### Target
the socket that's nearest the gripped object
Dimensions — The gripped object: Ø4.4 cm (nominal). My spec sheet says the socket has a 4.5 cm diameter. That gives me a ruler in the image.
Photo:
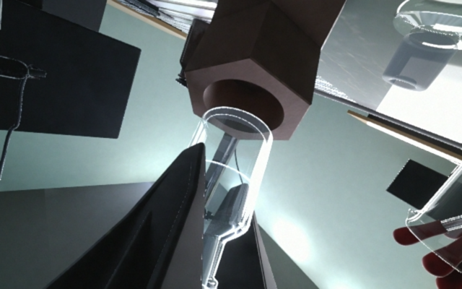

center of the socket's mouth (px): (242, 110)
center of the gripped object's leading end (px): (237, 128)
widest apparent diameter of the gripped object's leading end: 72 px
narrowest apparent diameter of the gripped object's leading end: 36 px
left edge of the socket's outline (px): (203, 96)
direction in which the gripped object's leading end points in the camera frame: [0.31, -0.85, 0.42]
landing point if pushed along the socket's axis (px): (239, 124)

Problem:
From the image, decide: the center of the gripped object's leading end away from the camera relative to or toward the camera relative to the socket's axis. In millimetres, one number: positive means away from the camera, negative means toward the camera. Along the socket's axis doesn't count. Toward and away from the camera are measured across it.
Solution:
14.9

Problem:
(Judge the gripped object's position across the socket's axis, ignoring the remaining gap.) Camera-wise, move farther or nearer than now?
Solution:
Nearer

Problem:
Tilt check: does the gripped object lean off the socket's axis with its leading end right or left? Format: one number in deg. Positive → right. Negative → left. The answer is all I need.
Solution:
1
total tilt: 1°
